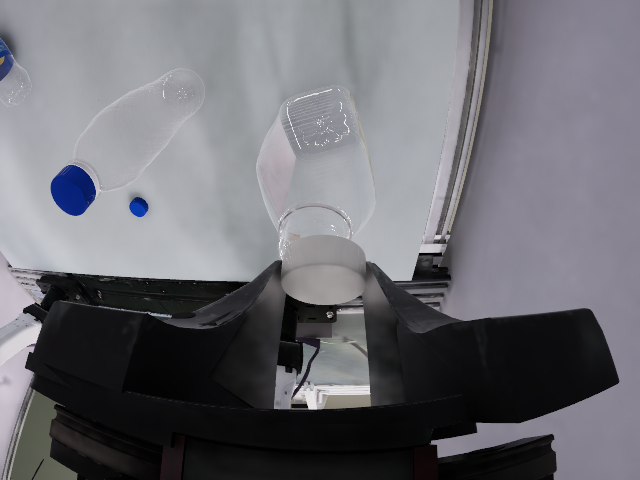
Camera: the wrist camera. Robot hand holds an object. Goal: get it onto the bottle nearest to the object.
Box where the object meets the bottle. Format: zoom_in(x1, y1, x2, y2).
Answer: zoom_in(230, 170, 400, 340)
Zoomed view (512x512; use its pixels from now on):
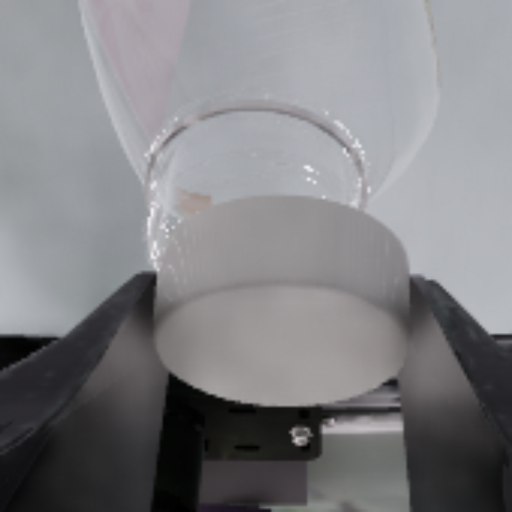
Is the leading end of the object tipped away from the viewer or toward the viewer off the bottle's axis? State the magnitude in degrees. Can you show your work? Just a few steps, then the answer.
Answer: Leading end at (283,272)
10 mm back along its center line: (282,322)
If it were straight, that would be at (282,316)
The difference has a component of 7.2 px away from the viewer
At about 4.0 px/mm, that's 7.2 / 4.0 = 1.8 mm
Its rear end leans asin(1.8 / 10) = 10° that way, so its leading end points toward the viewer
So: 10° toward
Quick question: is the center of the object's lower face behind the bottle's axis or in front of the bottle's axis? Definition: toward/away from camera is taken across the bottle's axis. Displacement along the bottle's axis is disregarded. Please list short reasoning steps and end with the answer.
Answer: Leading end at (283,272), bottle at (251,255)
Gap along the axis ≈ 6.0 mm
Pushed straight on, it lands at (284,247)
Its miss has a component of 9.2 px toward the viewer
Scale that way ≈ 4.03 px/mm
Offset = 9.2 / 4.03 = 2.3 mm
So: in front
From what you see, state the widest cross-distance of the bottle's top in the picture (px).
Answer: 208
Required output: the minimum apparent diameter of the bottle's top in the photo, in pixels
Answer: 147
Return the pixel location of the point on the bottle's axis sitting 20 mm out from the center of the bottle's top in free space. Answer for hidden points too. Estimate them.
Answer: (246,342)
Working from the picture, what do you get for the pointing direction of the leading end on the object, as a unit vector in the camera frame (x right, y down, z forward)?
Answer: [0.03, -0.79, 0.61]
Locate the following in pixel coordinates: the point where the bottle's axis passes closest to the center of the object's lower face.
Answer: (250,280)
